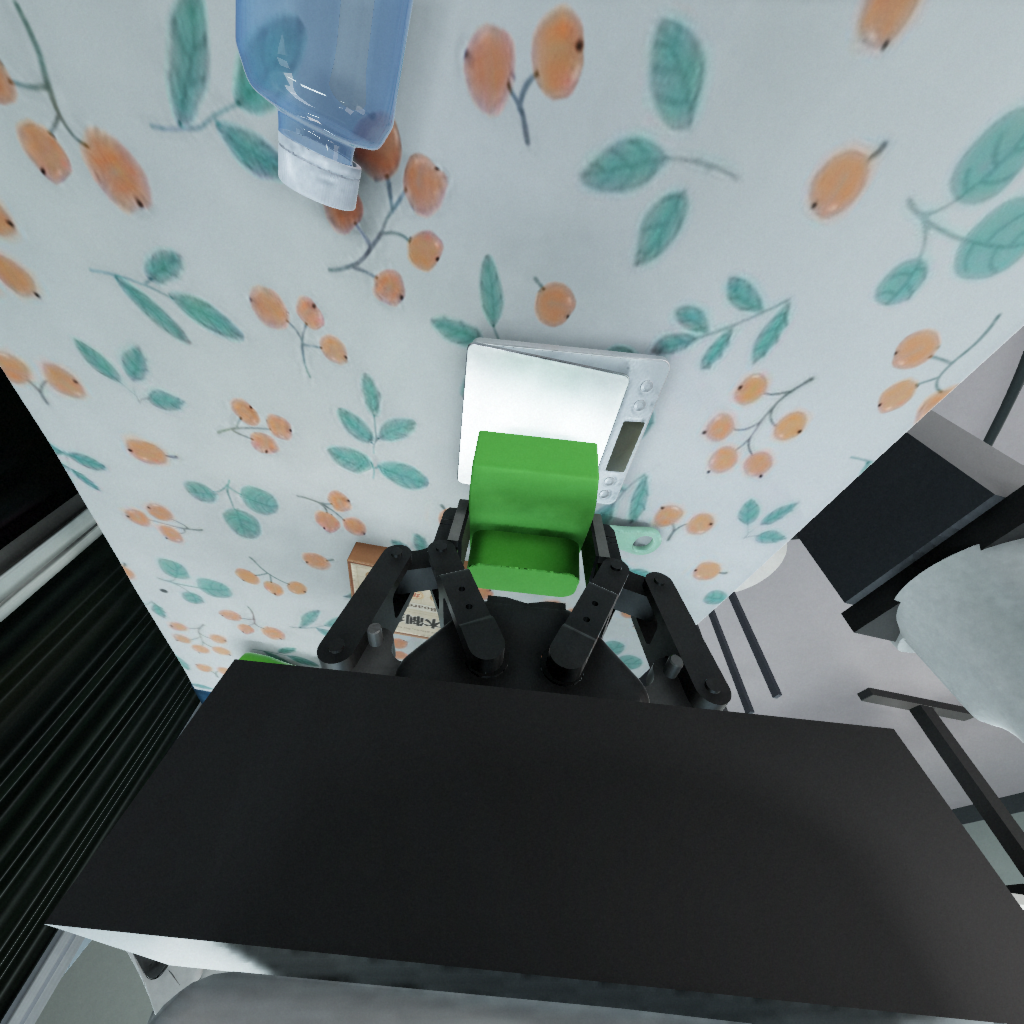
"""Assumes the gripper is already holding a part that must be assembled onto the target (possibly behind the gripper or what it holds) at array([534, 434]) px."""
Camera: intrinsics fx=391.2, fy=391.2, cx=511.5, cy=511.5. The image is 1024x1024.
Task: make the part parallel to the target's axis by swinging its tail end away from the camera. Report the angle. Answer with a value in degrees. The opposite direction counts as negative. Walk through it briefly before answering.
Leading end at [531, 476]
50 mm back along its center line: [526, 549]
If it were straight, that would be at [529, 536]
The difference has a component of 15.0 px further from the camera
At about 1.42 px/mm, that's 15.0 / 1.42 = 10.6 mm
Its tail end leans asin(10.6 / 50) = 12° that way, so its leading end points nearer to the camera
Answer: -12
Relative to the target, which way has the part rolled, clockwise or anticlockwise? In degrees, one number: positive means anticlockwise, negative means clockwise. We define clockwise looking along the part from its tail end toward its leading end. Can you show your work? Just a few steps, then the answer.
Across its leading end, its midline runs from [479, 470] to [584, 482]
Matched to the target, that would run from [479, 468] to [583, 485]
So it's rolled about 4° anticlockwise
Answer: 4
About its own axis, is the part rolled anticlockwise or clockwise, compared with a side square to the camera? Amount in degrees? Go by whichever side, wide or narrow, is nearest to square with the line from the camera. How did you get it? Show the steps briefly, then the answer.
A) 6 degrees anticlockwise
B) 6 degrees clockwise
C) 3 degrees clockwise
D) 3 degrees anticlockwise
Across its leading end, its midline runs from [479, 470] to [584, 482]
Square to the camera, that would run from [479, 472] to [585, 480]
So it's rolled about 3° clockwise
Answer: C
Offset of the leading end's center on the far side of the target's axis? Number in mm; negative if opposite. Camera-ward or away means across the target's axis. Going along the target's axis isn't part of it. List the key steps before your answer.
Leading end at [531, 476], target at [534, 434]
Gap along the axis ≈ 40.6 mm
Pushed straight on, it lands at [533, 441]
Its miss has a component of 6.3 px further from the camera
Scale that way ≈ 1.34 px/mm
Offset = 6.3 / 1.34 = 4.7 mm
Answer: 4.7
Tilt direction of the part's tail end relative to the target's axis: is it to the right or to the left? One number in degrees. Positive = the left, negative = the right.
2
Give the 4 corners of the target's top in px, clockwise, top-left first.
[466, 341], [634, 372], [585, 504], [455, 484]
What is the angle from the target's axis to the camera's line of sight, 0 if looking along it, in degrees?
29
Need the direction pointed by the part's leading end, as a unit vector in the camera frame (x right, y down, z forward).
[0.09, -0.79, 0.60]
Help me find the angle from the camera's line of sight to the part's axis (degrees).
48
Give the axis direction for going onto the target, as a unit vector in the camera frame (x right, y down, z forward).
[0.06, -0.65, 0.76]
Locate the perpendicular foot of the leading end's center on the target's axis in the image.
[533, 470]
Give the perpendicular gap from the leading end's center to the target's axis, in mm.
4.7
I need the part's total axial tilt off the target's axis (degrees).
12
